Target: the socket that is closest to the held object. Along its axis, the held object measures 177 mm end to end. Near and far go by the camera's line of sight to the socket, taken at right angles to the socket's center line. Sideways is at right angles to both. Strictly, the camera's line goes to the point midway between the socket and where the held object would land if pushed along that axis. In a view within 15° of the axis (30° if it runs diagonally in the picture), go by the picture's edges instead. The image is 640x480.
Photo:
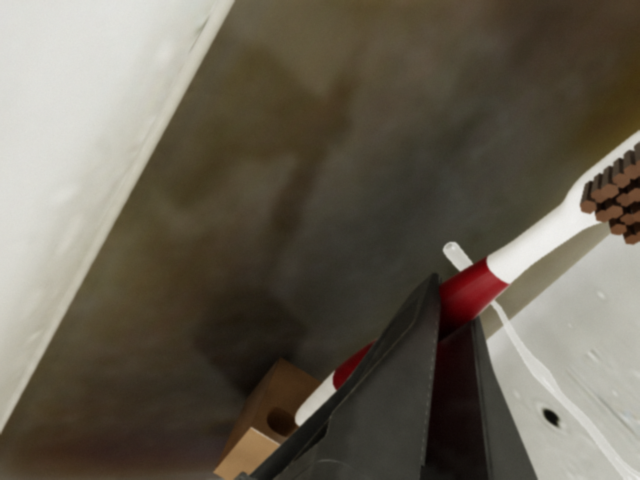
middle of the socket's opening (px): (281, 421)
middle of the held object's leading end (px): (298, 422)
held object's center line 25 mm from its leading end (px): (330, 398)
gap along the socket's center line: 6 mm
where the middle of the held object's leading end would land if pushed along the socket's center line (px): (291, 429)
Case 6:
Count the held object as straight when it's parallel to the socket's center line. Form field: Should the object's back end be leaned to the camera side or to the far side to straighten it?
The back end should be leaned 9.4° to the far side.
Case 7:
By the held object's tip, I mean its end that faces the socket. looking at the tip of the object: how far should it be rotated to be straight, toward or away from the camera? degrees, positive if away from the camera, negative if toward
-9.4°
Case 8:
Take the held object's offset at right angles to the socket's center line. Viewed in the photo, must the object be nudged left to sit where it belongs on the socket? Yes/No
Yes
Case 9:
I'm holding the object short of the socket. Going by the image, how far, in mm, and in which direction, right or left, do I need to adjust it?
5 mm, left
